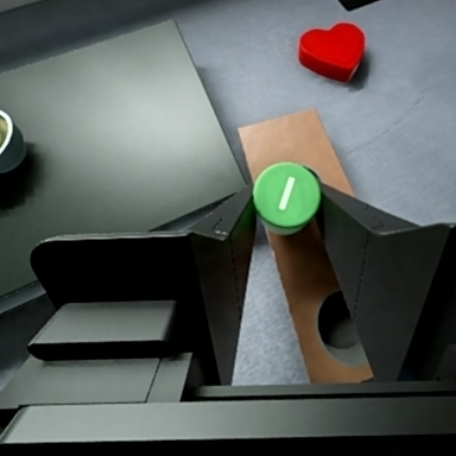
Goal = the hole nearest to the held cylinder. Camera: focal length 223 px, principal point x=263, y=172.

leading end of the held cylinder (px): x=283, y=207
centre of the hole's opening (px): x=298, y=188
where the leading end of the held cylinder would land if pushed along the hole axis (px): x=282, y=210
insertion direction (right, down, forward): [0.03, 0.37, 0.93]

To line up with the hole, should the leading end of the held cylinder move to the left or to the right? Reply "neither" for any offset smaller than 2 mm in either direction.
right
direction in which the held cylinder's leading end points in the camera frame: [0.03, 0.36, 0.93]
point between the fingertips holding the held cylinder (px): x=280, y=193
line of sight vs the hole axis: 18.9°

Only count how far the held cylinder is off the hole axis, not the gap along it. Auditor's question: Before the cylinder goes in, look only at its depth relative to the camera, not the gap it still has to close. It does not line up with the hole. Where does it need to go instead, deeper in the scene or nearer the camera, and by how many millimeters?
Deeper in the scene, 16 mm
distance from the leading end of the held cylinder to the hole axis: 17 mm
